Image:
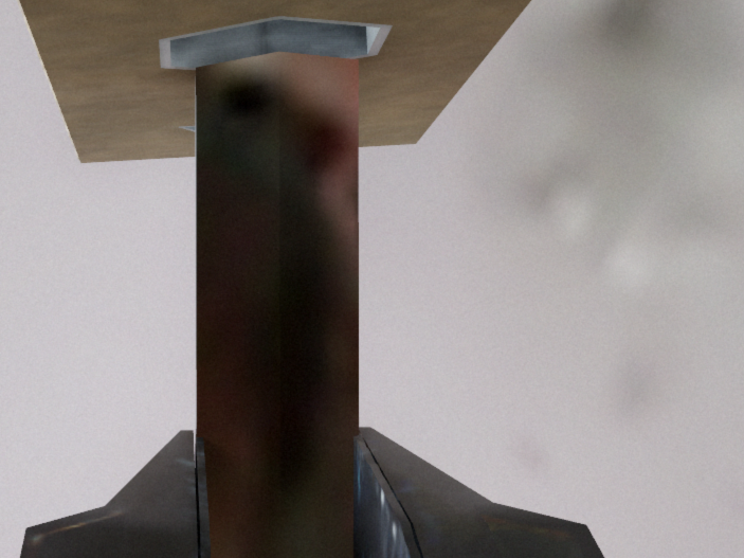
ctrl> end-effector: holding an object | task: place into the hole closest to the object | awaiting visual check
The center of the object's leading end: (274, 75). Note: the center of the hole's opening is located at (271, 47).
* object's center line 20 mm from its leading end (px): (282, 309)
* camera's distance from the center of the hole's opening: 12.9 cm
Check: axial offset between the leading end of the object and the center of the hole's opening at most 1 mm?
yes
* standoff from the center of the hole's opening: 0.8 mm
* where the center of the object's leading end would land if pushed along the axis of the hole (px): (273, 65)
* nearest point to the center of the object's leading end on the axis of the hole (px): (272, 57)
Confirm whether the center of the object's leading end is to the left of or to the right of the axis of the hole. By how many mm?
0.1 mm right
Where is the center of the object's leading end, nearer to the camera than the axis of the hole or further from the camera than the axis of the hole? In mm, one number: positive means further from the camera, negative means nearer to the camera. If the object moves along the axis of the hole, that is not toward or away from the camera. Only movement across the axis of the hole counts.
6.3
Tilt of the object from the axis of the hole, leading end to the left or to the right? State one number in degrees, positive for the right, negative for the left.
1
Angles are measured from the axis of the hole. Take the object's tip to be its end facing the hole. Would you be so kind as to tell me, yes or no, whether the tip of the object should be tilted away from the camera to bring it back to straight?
No
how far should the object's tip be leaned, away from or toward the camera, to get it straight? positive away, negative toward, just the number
-2°
